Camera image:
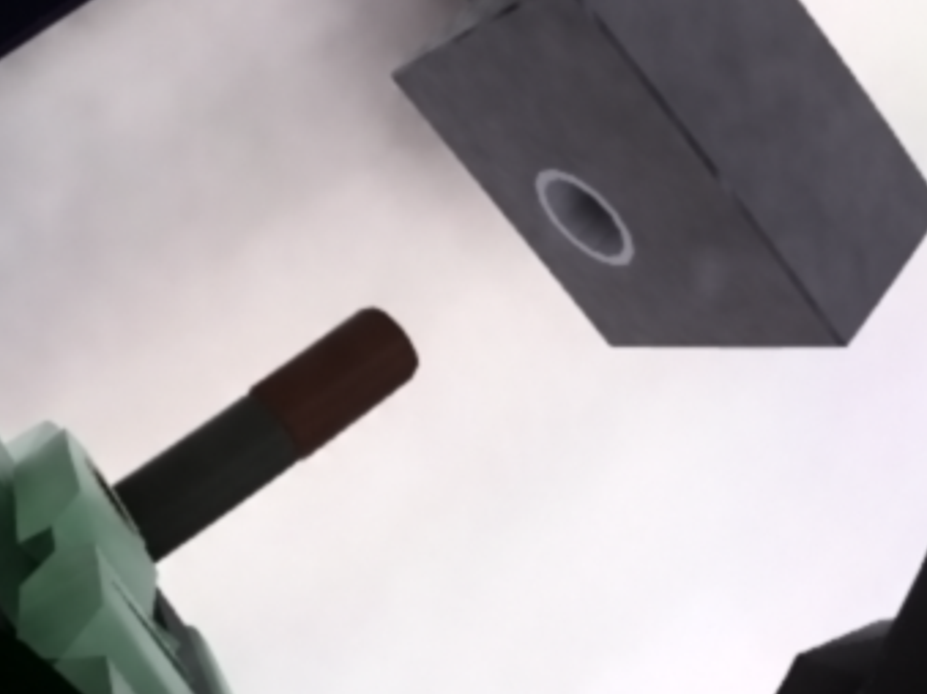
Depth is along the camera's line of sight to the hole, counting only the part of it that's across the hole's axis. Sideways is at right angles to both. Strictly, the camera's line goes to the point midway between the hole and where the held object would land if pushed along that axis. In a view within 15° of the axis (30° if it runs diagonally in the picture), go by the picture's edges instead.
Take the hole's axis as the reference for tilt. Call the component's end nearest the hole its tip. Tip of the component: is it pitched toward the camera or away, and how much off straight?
Away, 8°
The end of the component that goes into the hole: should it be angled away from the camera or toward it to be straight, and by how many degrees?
Toward the camera, 8°
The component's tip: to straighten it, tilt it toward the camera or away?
Toward, by 8°.
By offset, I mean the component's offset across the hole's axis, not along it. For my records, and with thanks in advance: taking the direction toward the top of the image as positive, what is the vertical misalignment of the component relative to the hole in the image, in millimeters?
+6 mm
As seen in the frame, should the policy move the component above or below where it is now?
Below
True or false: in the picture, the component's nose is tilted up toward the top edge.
False
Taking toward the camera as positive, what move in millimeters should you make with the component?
7 mm
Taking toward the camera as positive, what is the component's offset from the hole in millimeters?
-7 mm
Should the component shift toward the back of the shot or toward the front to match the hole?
Toward the front
